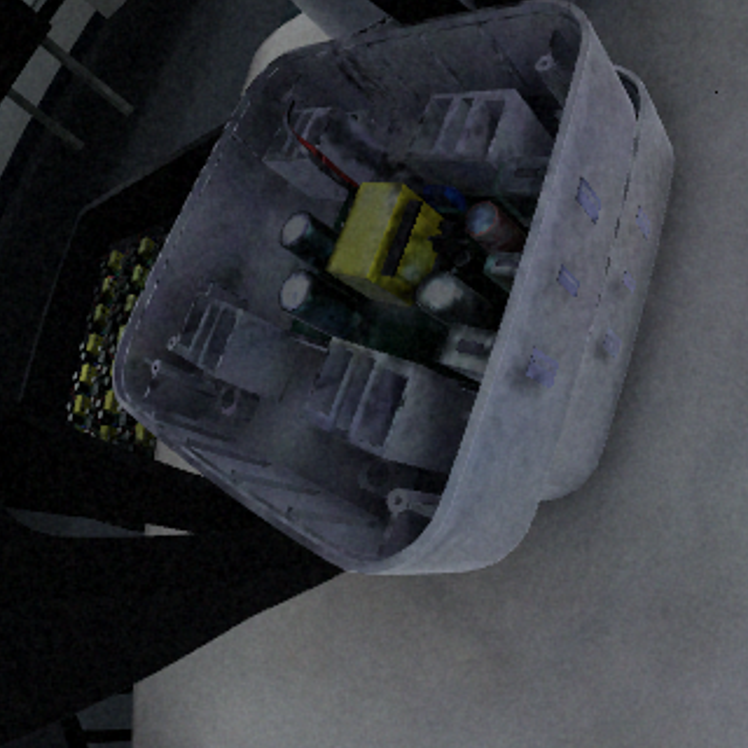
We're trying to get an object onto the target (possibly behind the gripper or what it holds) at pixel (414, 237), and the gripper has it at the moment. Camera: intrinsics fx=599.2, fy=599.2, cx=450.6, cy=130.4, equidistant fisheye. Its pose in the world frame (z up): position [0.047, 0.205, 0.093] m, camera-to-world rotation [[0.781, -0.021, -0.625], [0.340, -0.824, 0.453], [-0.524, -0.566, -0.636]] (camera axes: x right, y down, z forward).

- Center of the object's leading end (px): (381, 280)
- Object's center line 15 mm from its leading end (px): (332, 248)
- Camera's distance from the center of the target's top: 13.5 cm
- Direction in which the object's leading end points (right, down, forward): [0.53, 0.56, 0.64]
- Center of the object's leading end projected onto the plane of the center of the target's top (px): (407, 296)
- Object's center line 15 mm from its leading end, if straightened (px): (333, 247)
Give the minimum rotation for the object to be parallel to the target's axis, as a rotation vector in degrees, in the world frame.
[0, 0, 0]
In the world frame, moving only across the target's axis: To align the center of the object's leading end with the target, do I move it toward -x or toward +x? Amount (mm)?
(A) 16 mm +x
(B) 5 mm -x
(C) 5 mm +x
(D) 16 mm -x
B
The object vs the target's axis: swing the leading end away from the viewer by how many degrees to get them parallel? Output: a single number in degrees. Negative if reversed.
0
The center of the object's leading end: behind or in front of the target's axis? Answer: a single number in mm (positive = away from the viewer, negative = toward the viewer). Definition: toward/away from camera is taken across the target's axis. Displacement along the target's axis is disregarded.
-9
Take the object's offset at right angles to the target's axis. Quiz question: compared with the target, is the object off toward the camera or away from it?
Toward it
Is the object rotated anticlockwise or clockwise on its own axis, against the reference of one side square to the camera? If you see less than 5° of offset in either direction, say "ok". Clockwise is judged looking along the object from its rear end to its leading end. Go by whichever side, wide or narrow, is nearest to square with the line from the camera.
Anticlockwise
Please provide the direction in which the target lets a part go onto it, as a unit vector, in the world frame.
[0.00, 0.00, -1.00]
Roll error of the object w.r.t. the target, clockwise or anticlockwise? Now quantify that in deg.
1° anticlockwise
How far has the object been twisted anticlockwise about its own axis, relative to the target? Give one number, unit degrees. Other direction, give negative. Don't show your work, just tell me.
1
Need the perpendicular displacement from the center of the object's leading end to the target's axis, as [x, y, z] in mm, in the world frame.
[-4.5, 13.8, 0.0]
